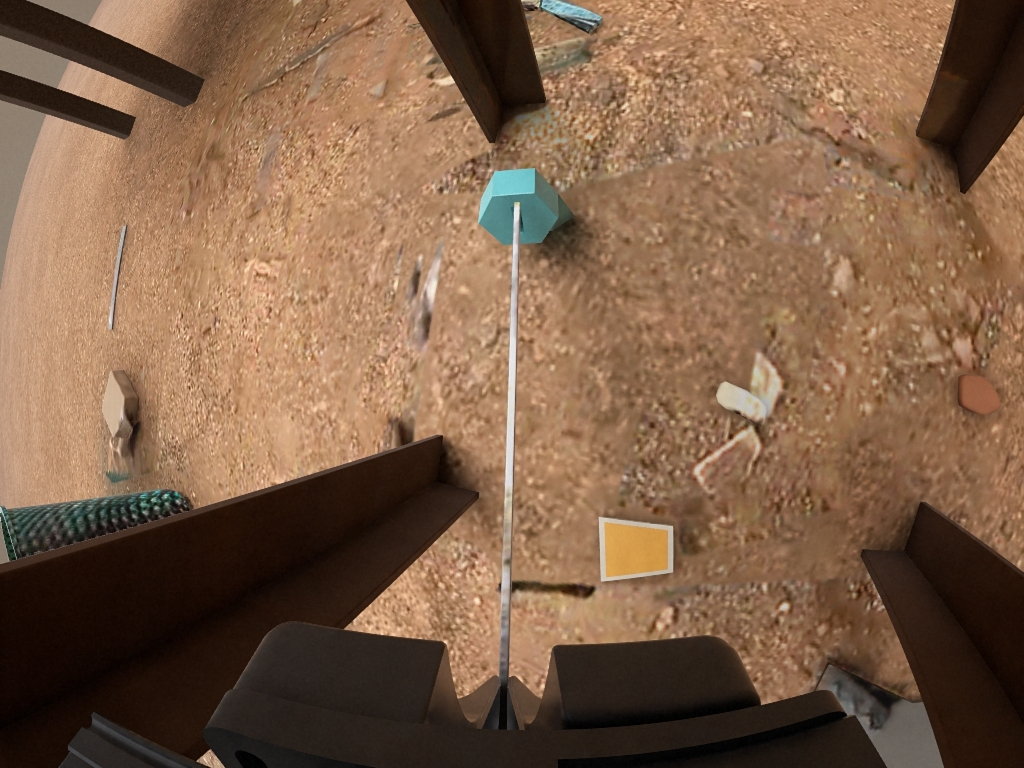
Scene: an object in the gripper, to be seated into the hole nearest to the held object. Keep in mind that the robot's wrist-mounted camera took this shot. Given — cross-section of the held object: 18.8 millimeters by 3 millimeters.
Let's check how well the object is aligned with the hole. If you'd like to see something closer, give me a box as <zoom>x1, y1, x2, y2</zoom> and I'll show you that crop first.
<zoom>440, 160, 610, 330</zoom>
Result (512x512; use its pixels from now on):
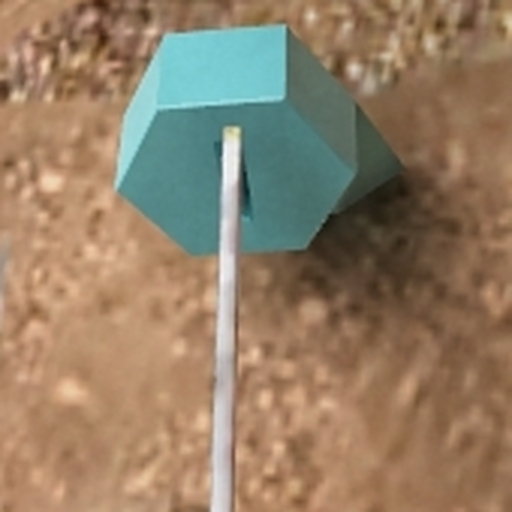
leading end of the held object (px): (232, 168)
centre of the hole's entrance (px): (234, 182)
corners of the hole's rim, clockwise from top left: (213, 141), (240, 139), (254, 221), (228, 222)
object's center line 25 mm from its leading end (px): (229, 271)
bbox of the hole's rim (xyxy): [213, 139, 254, 222]
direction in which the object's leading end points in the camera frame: [0.03, -0.88, 0.47]
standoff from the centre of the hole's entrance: 8 mm
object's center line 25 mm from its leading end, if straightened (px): (227, 274)
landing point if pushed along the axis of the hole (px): (234, 135)
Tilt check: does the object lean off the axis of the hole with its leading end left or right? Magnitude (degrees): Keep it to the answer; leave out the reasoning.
1° left
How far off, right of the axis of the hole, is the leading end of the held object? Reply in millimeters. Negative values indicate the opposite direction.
0
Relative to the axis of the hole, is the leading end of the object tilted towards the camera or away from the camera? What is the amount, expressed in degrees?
2° away
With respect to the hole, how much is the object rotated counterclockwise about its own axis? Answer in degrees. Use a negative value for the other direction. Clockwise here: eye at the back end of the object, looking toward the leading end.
-7
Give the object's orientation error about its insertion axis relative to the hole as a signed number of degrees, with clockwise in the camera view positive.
7°
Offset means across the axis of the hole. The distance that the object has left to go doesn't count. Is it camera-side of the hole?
Yes.
